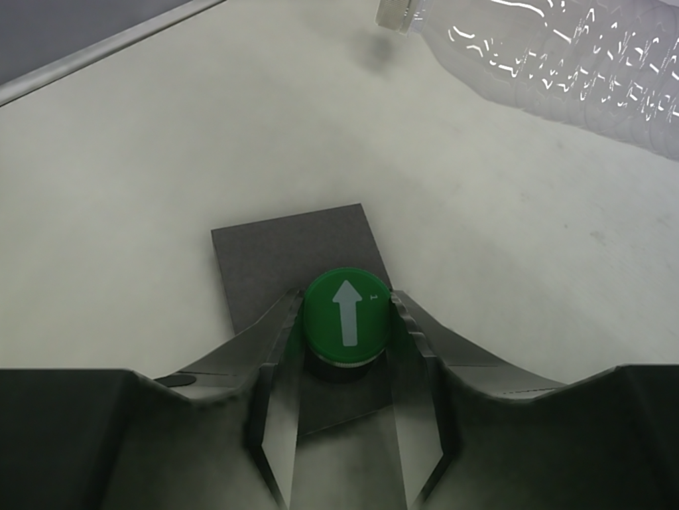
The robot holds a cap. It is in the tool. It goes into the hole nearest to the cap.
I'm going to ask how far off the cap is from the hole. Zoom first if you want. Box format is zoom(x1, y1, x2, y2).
zoom(240, 240, 430, 430)
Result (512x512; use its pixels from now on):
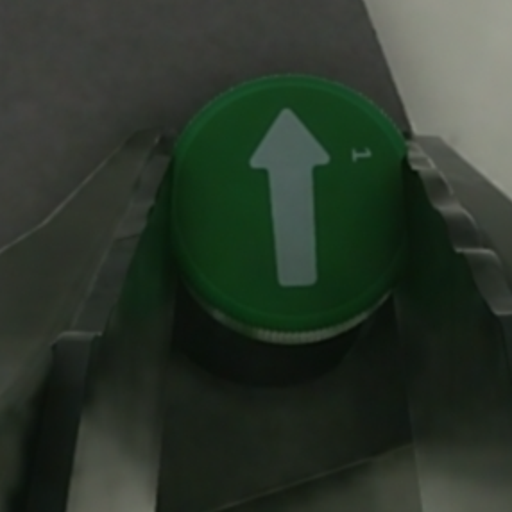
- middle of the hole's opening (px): [265, 260]
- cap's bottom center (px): [289, 217]
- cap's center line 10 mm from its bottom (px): [291, 201]
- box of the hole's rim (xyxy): [141, 144, 384, 387]
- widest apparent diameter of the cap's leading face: 248 px
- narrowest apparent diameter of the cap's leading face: 243 px
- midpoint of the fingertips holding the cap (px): [289, 117]
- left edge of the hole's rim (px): [141, 254]
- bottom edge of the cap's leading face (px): [290, 344]
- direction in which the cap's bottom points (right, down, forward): [-0.01, 0.32, 0.95]
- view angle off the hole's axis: 18°
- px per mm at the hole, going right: 7.7
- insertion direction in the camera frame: [-0.19, 0.42, 0.89]
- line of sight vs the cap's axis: 10°
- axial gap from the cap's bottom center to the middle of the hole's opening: 10.1 mm
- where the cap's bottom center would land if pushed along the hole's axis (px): [273, 240]

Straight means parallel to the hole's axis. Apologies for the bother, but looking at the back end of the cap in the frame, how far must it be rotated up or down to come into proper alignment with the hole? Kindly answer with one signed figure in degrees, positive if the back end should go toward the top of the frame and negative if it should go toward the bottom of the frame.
+7°

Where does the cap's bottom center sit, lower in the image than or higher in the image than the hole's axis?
higher

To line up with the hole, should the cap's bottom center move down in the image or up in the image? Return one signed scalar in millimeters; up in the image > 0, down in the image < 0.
-2.8

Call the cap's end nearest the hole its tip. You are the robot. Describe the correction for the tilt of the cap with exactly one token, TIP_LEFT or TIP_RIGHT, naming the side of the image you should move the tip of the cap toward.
TIP_LEFT

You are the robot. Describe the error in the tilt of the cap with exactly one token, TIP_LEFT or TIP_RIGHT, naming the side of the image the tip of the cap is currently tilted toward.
TIP_RIGHT
